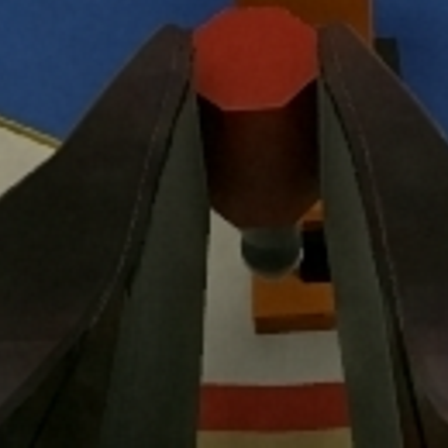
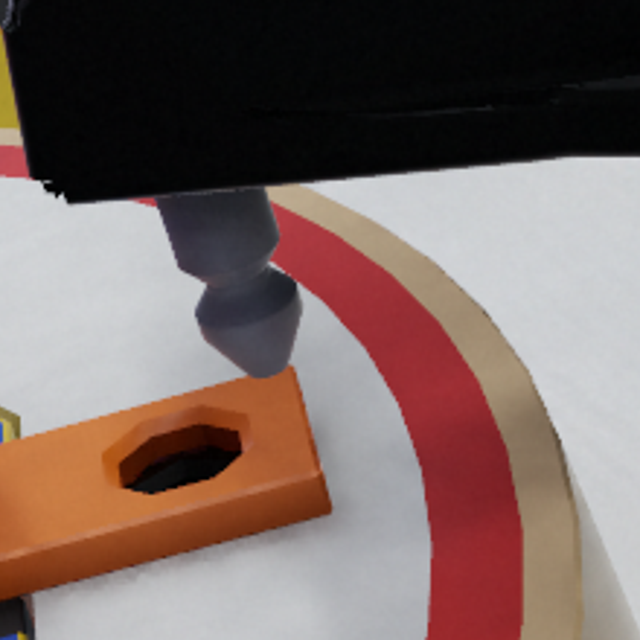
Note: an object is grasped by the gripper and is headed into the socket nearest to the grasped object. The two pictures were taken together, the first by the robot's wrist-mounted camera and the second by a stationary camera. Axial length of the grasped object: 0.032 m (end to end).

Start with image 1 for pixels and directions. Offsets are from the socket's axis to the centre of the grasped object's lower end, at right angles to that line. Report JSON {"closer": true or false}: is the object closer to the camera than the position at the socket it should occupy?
{"closer": true}

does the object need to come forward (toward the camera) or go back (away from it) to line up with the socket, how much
back, 6.6 mm

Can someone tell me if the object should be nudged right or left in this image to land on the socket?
It should be nudged right.

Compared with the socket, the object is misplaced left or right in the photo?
Left
